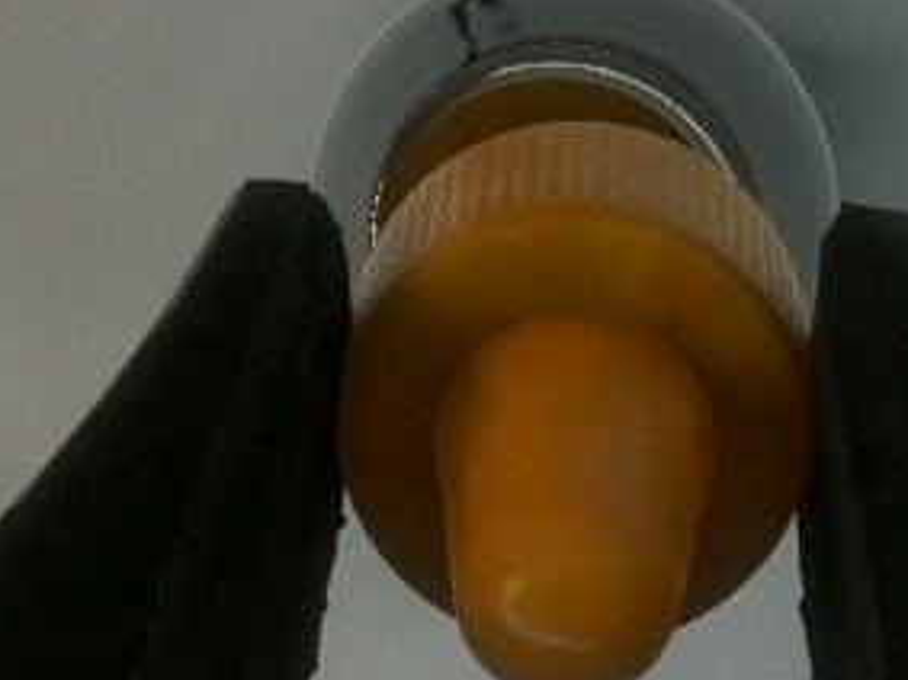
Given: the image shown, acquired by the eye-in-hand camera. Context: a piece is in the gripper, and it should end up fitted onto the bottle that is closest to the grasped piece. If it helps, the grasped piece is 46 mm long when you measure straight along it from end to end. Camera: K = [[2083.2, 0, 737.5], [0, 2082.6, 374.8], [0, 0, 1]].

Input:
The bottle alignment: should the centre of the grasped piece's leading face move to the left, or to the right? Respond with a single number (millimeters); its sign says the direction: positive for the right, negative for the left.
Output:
-2.0
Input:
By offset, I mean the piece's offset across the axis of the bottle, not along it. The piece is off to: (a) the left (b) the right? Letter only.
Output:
b
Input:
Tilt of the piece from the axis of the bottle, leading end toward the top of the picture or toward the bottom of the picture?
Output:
Up
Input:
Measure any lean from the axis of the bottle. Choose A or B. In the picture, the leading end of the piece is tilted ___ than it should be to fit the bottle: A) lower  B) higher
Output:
B
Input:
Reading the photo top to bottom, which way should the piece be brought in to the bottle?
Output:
Toward the top
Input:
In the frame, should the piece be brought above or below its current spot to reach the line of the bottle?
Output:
Above
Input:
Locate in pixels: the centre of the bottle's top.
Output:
(555, 251)
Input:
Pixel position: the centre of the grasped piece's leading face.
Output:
(581, 337)
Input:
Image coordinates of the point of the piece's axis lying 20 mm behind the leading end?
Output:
(575, 443)
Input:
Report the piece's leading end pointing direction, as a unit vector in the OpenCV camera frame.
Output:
[-0.05, -0.34, 0.94]
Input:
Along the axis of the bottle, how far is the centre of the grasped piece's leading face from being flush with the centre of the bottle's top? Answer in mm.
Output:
Can't tell exactly from nearly end-on: probably 0 to 13 mm. A side view would help.
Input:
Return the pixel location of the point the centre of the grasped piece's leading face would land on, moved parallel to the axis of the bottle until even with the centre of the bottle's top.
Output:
(583, 330)
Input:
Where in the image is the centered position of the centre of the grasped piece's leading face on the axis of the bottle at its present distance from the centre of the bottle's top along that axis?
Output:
(552, 256)
